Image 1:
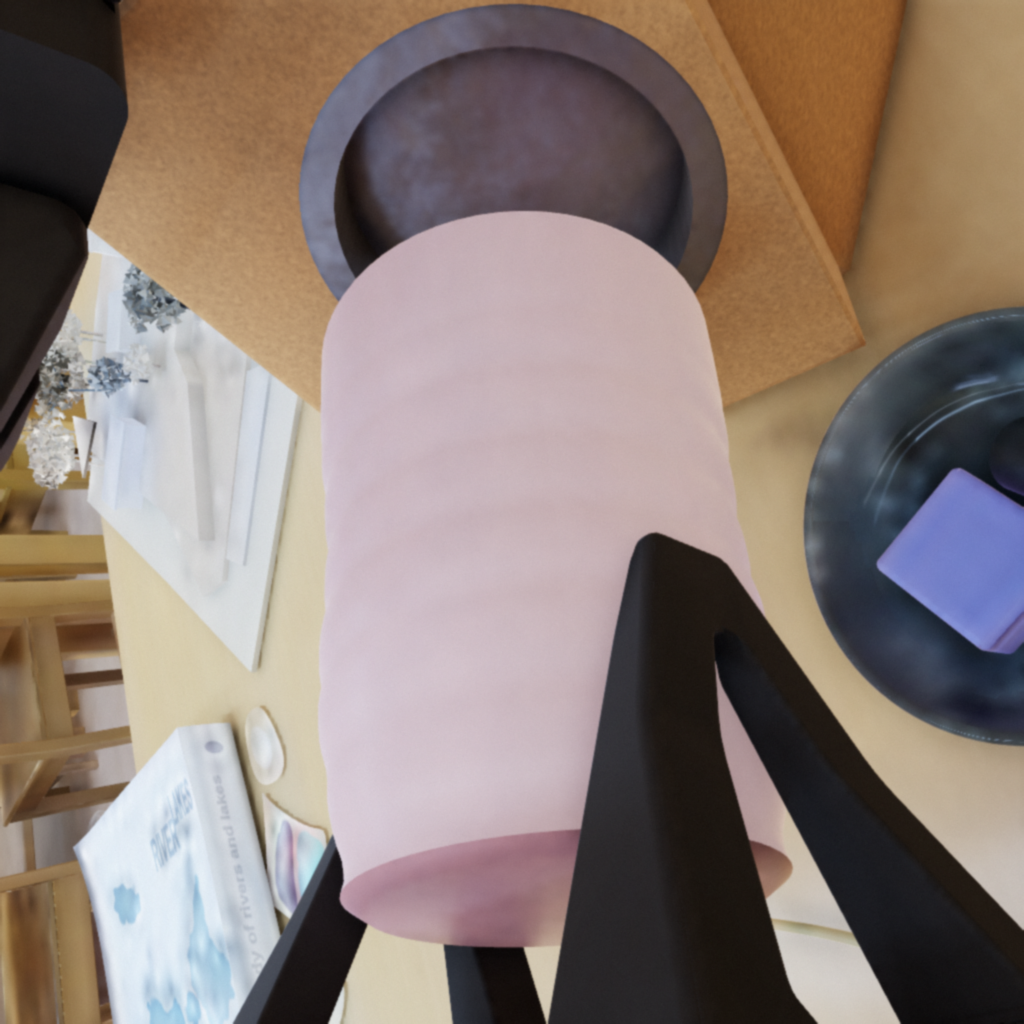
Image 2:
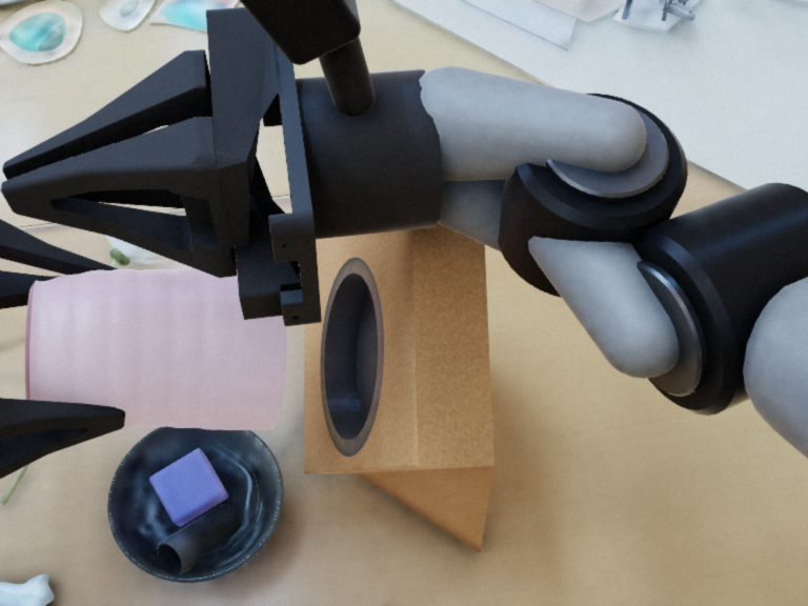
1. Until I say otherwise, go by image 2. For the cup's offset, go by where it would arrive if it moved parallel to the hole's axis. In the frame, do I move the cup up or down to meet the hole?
down
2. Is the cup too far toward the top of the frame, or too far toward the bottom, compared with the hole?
Too far toward the top
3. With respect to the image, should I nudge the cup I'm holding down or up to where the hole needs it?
down
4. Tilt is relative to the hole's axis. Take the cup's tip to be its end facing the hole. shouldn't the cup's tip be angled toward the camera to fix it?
no
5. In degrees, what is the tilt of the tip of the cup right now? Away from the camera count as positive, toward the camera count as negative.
-3°
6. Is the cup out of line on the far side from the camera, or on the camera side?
On the far side from the camera, 8.8 mm.
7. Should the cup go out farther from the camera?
No
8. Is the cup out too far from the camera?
Yes
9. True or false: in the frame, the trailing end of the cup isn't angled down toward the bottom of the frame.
False
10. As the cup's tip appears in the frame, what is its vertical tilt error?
Tip tilted up
